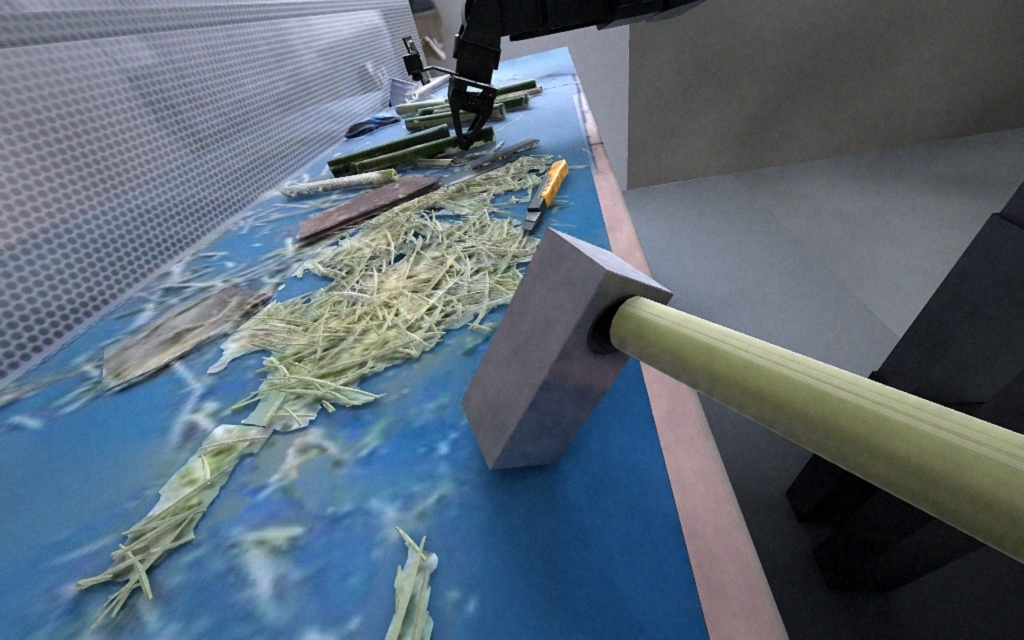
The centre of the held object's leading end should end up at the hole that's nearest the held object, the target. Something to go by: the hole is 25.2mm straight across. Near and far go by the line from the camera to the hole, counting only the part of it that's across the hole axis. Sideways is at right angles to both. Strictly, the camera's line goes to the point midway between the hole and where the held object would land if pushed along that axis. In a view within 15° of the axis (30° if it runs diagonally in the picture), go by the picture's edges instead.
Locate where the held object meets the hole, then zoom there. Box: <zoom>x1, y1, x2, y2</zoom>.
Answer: <zoom>480, 110, 840, 470</zoom>
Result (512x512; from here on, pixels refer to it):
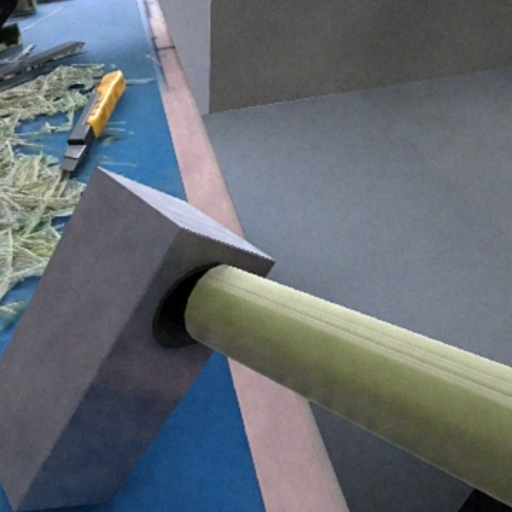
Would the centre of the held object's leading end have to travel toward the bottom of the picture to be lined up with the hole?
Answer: Yes
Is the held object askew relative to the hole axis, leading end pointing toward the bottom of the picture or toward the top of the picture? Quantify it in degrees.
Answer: Down, 14°
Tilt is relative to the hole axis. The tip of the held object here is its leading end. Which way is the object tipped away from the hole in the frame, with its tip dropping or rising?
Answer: dropping
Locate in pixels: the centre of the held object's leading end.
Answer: [213, 303]
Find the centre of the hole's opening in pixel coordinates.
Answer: [196, 307]
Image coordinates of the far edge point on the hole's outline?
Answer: [215, 324]
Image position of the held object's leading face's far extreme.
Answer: [230, 318]
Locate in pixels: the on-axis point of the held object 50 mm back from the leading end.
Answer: [422, 395]
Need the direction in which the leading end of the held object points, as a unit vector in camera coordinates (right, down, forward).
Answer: [-0.55, -0.35, 0.76]
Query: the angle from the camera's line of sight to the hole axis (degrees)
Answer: 55°
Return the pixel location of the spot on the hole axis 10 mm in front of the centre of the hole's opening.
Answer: [220, 329]
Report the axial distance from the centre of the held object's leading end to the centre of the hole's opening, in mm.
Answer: 3.2 mm
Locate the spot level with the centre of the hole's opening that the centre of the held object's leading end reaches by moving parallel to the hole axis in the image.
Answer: [205, 296]
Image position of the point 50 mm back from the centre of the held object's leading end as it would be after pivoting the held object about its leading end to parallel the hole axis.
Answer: [382, 444]
